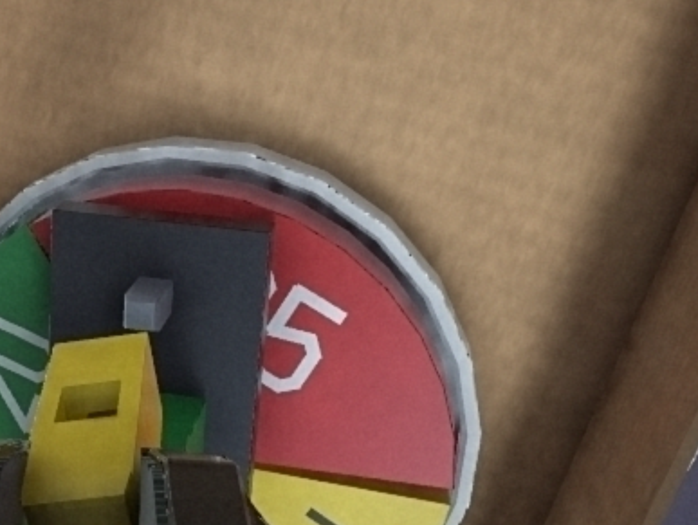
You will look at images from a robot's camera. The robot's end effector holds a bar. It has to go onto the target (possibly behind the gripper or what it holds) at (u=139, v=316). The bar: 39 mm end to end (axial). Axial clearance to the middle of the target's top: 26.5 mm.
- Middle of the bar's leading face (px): [109, 378]
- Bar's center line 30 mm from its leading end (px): [90, 497]
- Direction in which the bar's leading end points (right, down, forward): [0.05, -0.42, 0.91]
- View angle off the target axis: 23 degrees
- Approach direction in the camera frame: [0.23, -0.30, 0.93]
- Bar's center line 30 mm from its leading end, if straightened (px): [47, 468]
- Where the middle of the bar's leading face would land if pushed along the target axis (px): [148, 321]

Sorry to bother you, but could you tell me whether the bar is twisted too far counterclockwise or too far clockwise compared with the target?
Counterclockwise

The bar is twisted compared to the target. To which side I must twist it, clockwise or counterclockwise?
Clockwise

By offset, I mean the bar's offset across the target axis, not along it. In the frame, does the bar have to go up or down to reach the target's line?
It has to go up in the frame.

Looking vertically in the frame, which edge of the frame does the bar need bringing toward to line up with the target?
The top edge

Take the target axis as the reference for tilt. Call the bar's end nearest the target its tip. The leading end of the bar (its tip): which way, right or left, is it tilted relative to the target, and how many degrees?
Left, 10°

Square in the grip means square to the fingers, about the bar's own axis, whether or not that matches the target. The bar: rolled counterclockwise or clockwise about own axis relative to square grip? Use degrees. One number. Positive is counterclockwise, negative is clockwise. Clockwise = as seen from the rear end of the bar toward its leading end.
13

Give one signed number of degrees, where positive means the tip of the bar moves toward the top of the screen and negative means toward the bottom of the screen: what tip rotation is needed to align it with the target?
-7

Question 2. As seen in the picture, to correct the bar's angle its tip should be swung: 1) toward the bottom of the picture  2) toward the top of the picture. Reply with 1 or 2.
1

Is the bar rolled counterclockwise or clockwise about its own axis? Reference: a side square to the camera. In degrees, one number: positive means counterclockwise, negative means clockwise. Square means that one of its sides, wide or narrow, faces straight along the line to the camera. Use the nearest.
18

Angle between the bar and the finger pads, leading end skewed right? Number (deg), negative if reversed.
3

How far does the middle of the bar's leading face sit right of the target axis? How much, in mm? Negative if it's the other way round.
1.5

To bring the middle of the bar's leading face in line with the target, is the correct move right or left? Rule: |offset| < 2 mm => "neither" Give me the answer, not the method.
neither
